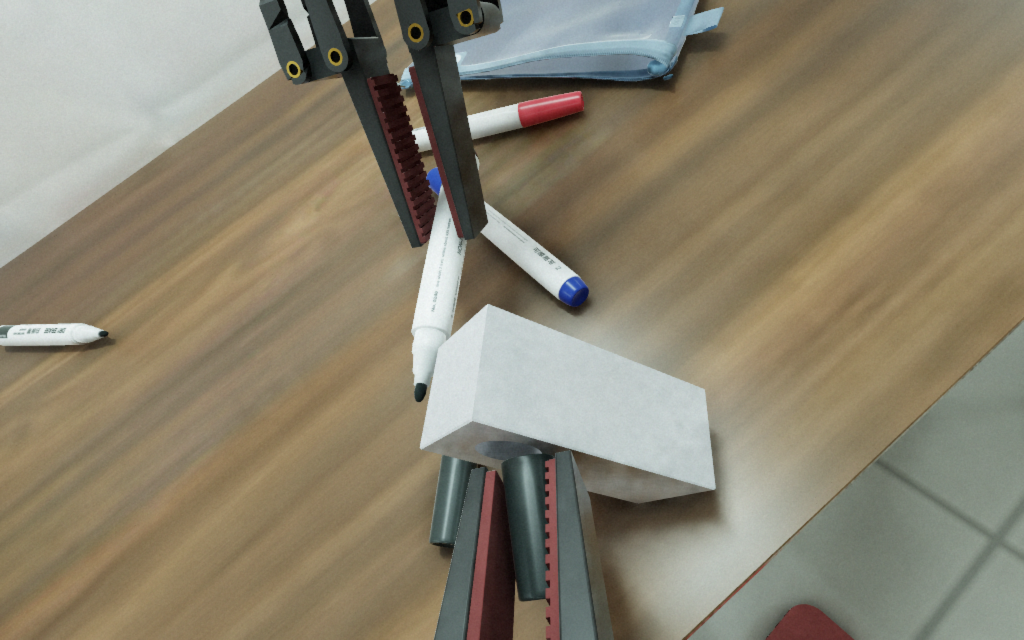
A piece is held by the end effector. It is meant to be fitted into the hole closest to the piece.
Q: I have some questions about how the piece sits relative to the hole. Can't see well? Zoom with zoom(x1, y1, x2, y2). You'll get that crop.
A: zoom(400, 370, 670, 640)
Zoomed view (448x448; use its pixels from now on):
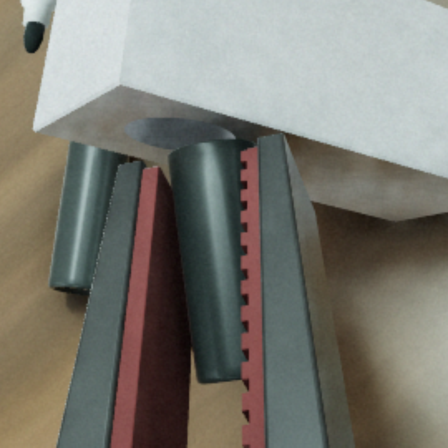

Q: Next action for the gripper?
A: Swing the piece's back end 12° to the left and 2° toward the viewer, pivoting on its leading end. Shift the piece 6.2 mm to the left. Then slide it straight in.
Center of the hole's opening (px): [179, 135]
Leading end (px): [211, 150]
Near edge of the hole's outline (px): [180, 118]
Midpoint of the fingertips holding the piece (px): [217, 205]
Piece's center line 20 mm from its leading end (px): [227, 264]
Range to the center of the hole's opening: 16.5 cm
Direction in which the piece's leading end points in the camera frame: [-0.12, -0.87, 0.47]
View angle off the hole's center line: 74°
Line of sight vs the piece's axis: 77°
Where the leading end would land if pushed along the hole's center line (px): [212, 137]
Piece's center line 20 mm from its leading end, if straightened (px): [203, 264]
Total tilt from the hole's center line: 12°
